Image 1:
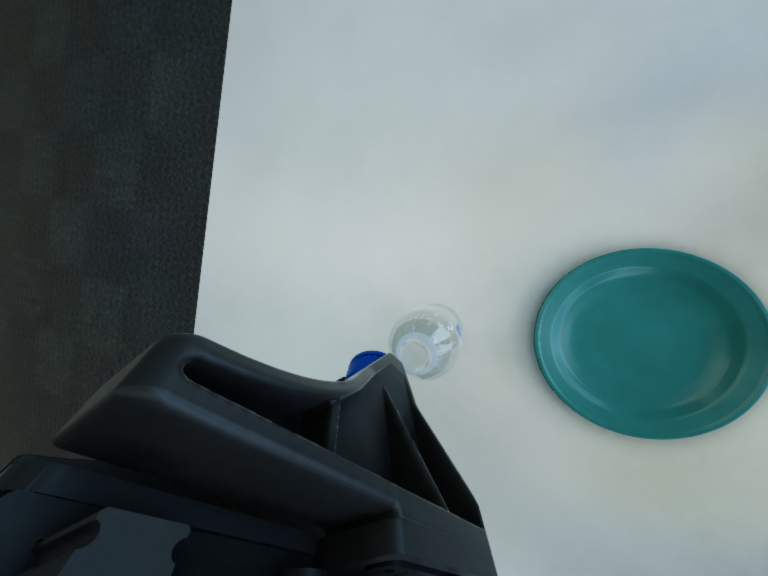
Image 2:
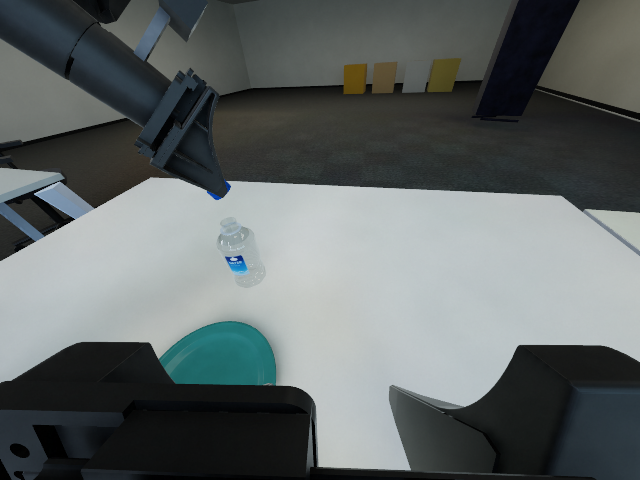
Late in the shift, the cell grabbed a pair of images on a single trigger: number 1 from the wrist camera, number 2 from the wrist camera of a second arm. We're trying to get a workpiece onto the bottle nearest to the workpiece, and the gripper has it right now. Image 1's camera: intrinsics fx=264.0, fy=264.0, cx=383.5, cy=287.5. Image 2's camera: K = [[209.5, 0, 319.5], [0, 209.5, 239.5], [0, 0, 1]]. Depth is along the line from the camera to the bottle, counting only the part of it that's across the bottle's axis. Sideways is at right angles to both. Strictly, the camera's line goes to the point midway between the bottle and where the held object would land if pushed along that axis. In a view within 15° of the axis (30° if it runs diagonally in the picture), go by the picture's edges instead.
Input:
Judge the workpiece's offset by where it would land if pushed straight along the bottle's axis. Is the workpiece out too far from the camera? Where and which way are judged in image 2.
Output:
Yes

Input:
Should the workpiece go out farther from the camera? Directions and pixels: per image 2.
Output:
No

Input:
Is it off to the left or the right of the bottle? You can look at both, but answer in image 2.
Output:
right

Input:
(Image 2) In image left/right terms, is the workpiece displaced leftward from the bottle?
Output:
No

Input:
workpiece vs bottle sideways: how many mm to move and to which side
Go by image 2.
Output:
8.8 mm, left

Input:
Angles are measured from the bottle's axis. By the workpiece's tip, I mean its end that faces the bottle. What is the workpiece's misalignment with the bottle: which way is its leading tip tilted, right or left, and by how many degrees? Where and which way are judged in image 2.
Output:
Right, 26 degrees
